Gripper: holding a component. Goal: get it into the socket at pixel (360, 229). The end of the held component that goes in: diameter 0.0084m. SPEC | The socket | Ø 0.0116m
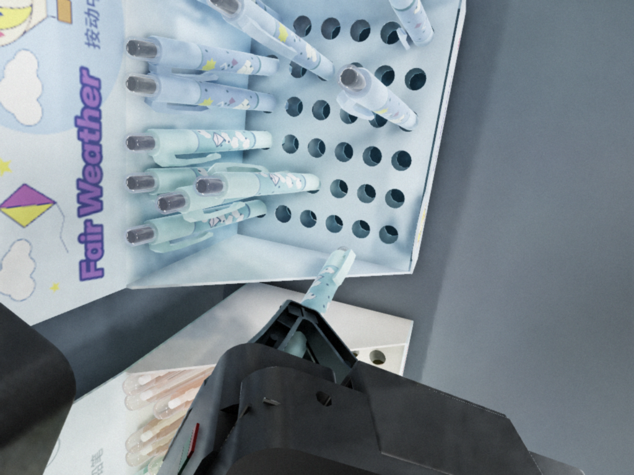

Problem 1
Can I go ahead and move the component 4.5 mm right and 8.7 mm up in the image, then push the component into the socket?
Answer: No. Swing the component's back end 5° left, pivoting on its leading end. Then make that move, and guide it straight in.
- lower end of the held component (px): (344, 252)
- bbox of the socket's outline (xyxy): [351, 220, 370, 238]
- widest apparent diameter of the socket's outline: 19 px
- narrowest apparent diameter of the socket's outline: 18 px
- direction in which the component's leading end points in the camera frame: [0.23, -0.28, 0.93]
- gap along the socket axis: 21.9 mm
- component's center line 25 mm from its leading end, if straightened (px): (331, 265)
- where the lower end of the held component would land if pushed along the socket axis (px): (353, 242)
